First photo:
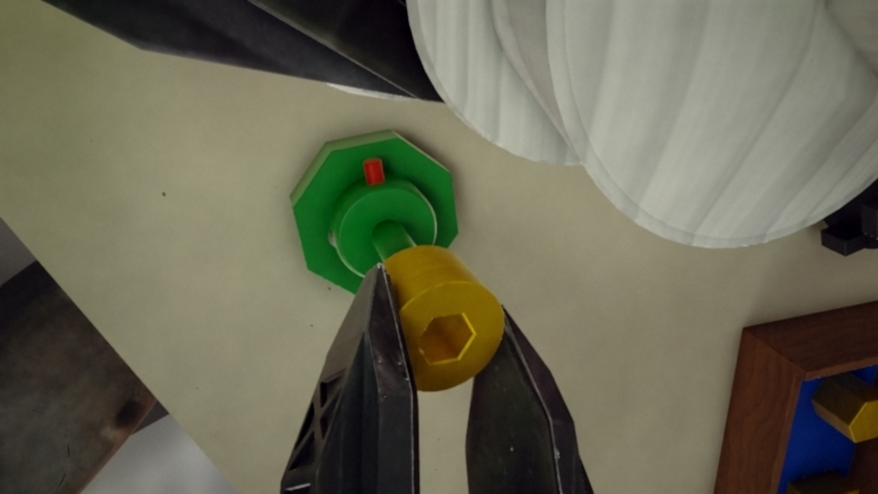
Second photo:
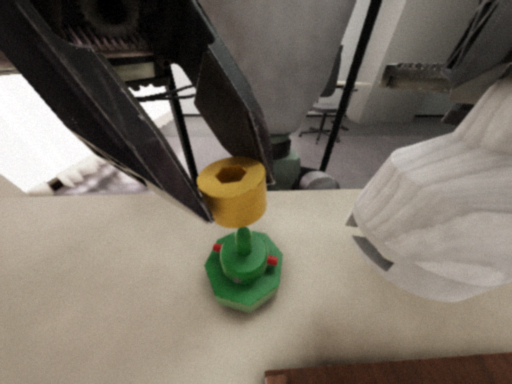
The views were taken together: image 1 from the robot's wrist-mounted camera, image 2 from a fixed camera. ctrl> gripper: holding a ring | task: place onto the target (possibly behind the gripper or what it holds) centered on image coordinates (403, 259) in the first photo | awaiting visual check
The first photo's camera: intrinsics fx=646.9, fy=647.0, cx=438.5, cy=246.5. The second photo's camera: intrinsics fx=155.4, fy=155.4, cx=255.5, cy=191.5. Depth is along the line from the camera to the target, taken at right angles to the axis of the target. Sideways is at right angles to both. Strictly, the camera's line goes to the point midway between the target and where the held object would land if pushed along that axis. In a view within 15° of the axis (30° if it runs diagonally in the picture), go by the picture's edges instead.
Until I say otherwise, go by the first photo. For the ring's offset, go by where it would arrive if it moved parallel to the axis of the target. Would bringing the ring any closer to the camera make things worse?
No
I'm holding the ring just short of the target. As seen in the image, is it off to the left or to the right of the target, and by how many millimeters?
To the left, 1.8 mm
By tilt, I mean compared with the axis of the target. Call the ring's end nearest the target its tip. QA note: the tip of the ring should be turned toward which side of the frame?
Right
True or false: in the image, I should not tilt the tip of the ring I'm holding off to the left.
True
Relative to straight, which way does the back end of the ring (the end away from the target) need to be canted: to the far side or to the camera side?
Camera side
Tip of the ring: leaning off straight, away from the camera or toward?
Toward
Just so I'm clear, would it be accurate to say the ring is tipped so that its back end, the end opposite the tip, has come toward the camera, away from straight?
No
